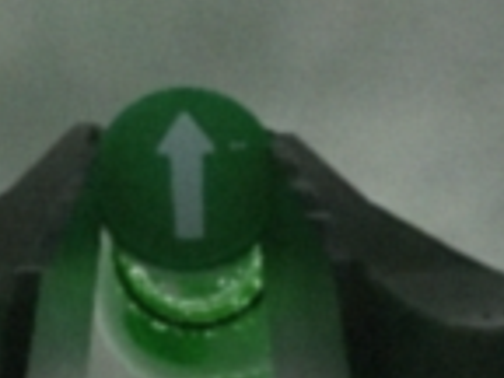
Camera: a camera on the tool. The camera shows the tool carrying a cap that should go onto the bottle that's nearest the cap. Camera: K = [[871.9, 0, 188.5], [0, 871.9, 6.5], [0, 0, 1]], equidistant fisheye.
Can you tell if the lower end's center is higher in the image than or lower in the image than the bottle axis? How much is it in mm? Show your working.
Lower end at (184,191), bottle at (192,236)
Gap along the axis ≈ 2.6 mm
Pushed straight on, it lands at (185,193)
Its miss has a component of 42.6 px up in the image
Scale that way ≈ 5.82 px/mm
Offset = 42.6 / 5.82 = 7.3 mm
Final answer: 7.3 mm higher
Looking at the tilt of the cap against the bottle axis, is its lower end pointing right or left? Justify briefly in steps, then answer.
Lower end at (184,191)
10 mm back along its center line: (186,179)
If it were straight, that would be at (179,178)
The difference has a component of 6.5 px right
At about 6.43 px/mm, that's 6.5 / 6.43 = 1.0 mm
Its top leans asin(1.0 / 10) = 6° that way, so its lower end points left
Final answer: left
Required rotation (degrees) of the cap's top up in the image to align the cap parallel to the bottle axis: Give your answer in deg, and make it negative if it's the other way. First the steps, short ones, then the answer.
Lower end at (184,191)
10 mm back along its center line: (186,179)
If it were straight, that would be at (179,178)
The difference has a component of 0.8 px down in the image
At about 6.27 px/mm, that's 0.8 / 6.27 = 0.1 mm
Its top leans asin(0.1 / 10) = 1° that way, so its lower end points up in the image
Final answer: 1
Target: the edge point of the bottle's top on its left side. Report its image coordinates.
(118,236)
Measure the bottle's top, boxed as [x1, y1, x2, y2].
[119, 165, 266, 309]
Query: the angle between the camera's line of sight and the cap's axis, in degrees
11
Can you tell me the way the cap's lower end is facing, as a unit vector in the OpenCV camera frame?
[-0.03, 0.38, 0.92]
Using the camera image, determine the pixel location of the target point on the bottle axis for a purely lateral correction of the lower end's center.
(191,234)
